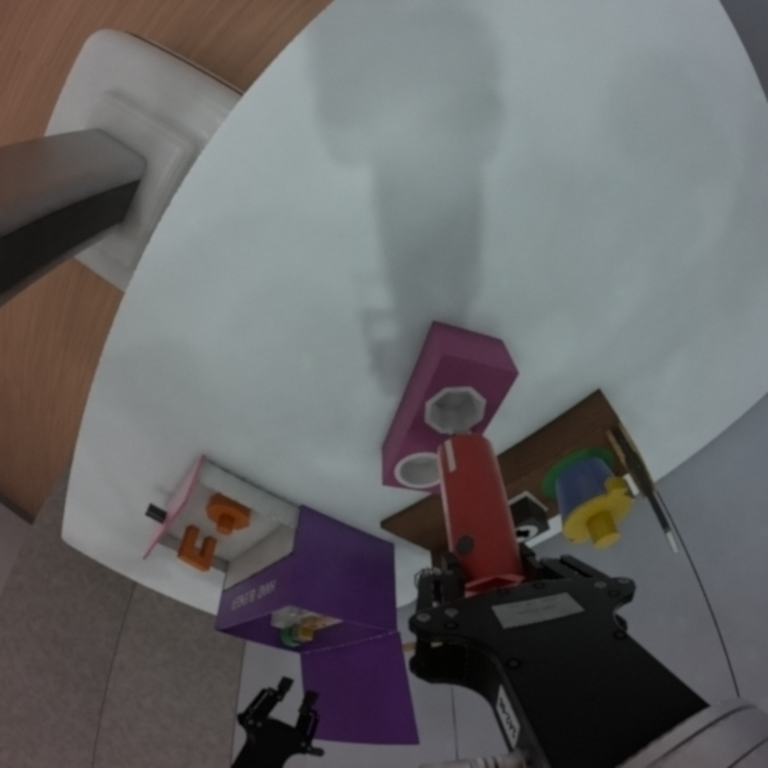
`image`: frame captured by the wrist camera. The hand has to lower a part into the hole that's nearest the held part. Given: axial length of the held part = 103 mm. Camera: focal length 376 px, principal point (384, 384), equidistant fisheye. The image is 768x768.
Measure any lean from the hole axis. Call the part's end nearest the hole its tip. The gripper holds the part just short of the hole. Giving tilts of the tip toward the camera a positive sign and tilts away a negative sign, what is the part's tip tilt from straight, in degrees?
+6°
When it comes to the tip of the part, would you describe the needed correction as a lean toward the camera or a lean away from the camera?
Away
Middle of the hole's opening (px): (455, 411)
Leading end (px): (460, 432)
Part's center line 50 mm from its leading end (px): (474, 498)
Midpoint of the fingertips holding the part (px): (483, 562)
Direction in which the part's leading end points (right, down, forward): [-0.03, -0.68, 0.73]
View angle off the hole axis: 43°
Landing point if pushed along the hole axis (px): (455, 411)
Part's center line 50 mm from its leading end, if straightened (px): (474, 494)
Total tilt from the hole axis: 6°
